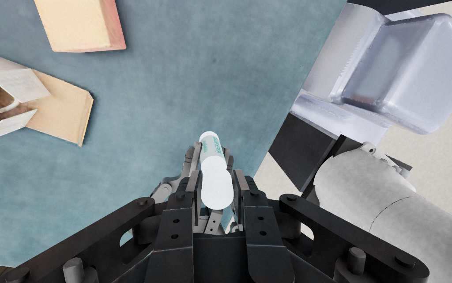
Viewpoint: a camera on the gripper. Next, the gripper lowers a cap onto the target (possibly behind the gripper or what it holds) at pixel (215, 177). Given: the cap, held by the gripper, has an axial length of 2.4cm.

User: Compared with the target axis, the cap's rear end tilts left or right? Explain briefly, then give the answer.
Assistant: Leading end at [217, 180]
20 mm back along its center line: [217, 193]
If it were straight, that would be at [220, 195]
The difference has a component of 2.0 px left
At about 1.38 px/mm, that's 2.0 / 1.38 = 1.4 mm
Its rear end leans asin(1.4 / 20) = 4° that way, so its leading end points right
Answer: Left
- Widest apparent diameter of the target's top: 25 px
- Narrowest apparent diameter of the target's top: 21 px
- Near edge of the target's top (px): [213, 166]
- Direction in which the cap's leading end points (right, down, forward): [-0.05, -0.28, 0.96]
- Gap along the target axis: 1.9 mm
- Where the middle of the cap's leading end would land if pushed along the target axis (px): [216, 179]
